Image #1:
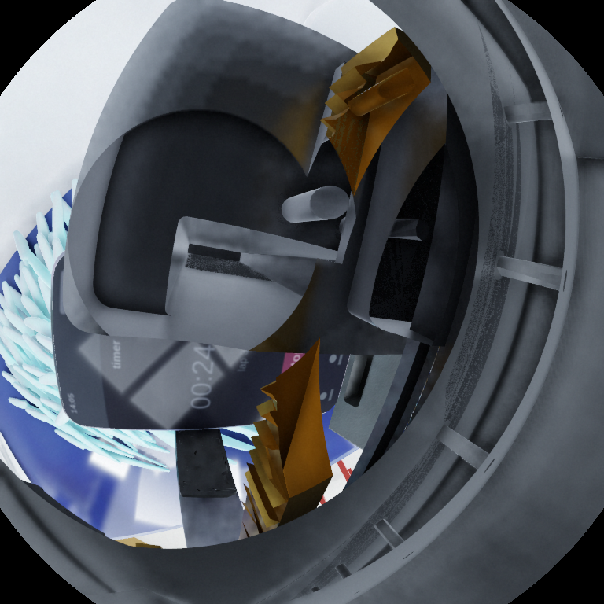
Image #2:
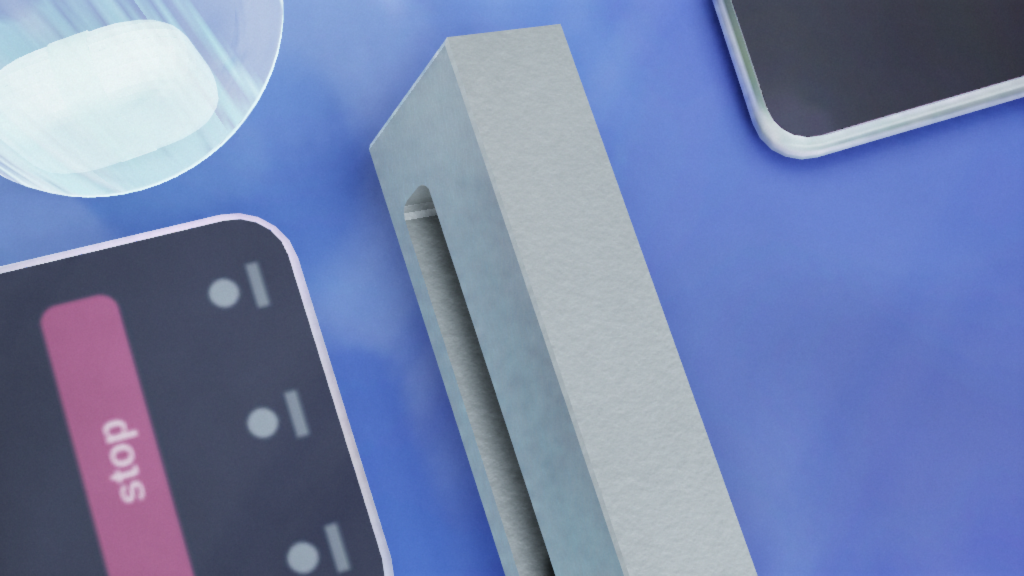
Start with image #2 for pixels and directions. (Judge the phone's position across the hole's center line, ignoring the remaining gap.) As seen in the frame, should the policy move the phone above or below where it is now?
Below

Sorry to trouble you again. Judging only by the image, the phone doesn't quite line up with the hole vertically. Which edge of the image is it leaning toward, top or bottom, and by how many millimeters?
Top, 3.4 mm

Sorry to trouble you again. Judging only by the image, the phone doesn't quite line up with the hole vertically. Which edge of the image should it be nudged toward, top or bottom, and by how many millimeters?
Bottom, 3.4 mm

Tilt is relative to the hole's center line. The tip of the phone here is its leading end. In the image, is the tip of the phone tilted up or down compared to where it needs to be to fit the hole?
up

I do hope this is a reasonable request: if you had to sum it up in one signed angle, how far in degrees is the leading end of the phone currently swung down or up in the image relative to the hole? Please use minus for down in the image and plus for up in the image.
+2.9°

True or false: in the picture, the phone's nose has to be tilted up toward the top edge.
False

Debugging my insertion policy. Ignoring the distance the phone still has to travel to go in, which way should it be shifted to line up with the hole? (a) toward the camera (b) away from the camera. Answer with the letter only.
b

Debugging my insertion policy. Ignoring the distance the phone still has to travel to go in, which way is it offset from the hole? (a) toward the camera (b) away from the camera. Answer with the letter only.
a

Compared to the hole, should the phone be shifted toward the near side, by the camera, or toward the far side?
Toward the far side, 1.7 mm.

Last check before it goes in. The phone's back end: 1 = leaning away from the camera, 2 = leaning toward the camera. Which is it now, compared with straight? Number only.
1

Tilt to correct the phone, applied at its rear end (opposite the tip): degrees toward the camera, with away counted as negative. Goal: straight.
10.6°
